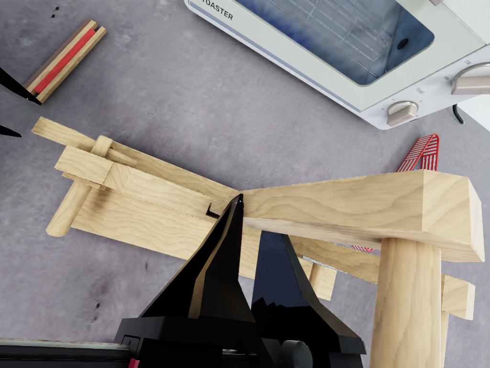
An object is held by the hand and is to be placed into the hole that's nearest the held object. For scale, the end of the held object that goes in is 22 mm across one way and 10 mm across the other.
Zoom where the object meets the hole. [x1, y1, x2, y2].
[190, 160, 300, 270]
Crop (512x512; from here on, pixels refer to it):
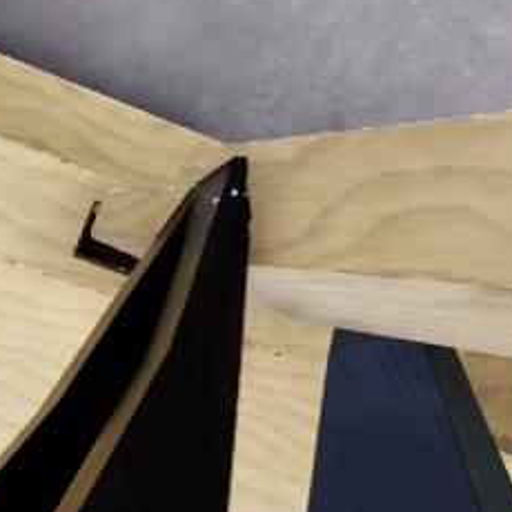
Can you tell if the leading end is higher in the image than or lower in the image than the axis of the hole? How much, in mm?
higher, 3.1 mm
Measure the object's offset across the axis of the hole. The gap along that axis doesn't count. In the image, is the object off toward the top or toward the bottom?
Top
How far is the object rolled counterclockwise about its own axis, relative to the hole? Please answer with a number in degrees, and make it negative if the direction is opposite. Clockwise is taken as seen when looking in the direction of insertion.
-3
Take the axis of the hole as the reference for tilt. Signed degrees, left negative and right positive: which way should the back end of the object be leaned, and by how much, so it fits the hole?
-16°
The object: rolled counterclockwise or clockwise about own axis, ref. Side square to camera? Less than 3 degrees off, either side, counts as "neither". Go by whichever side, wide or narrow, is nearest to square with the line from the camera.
clockwise
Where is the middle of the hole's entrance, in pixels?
[139, 247]
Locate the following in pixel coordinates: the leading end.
[143, 233]
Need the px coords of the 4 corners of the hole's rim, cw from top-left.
[95, 201], [201, 240], [182, 293], [74, 255]
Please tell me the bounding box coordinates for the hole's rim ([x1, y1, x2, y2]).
[74, 201, 201, 293]
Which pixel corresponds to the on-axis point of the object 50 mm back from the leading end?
[292, 239]
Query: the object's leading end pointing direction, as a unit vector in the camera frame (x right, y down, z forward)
[-0.55, 0.09, 0.83]
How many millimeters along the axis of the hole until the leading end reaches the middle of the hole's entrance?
Can't tell exactly from nearly end-on: about 0 to 15 mm. A side view would settle it.
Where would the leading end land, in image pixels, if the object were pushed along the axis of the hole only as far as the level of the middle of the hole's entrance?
[138, 232]
